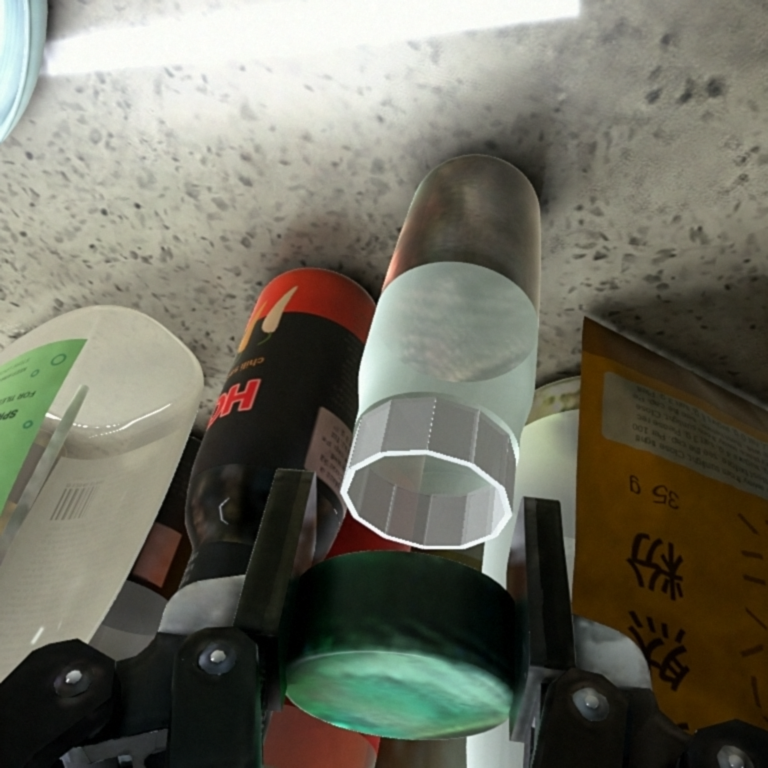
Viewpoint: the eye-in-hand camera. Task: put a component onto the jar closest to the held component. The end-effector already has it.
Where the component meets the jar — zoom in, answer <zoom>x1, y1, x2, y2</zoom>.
<zoom>210, 328, 650, 768</zoom>
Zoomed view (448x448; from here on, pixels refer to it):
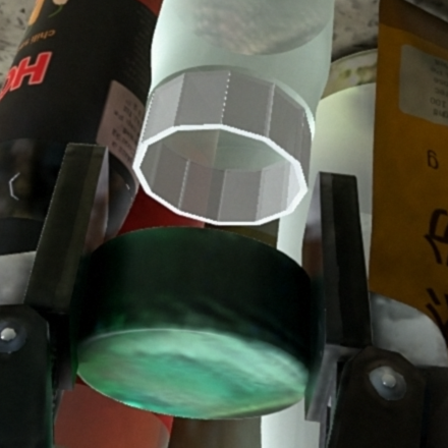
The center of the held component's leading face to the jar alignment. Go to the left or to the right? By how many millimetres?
0.6 mm right
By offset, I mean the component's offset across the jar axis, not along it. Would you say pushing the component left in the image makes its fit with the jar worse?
Yes
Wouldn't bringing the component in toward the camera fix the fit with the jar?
No
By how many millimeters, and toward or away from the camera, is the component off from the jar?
4.3 mm toward the camera.
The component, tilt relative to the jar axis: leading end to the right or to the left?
left
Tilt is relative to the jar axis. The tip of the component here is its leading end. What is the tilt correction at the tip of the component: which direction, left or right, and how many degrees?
Right, 4°
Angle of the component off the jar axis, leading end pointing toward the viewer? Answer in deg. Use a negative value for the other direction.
1
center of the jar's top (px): [219, 178]
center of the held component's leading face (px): [198, 283]
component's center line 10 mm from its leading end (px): [193, 337]
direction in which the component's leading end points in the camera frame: [0.10, -0.74, 0.66]
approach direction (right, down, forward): [0.17, -0.73, 0.67]
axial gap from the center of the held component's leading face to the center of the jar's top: 26.1 mm
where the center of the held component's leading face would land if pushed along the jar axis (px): [218, 165]
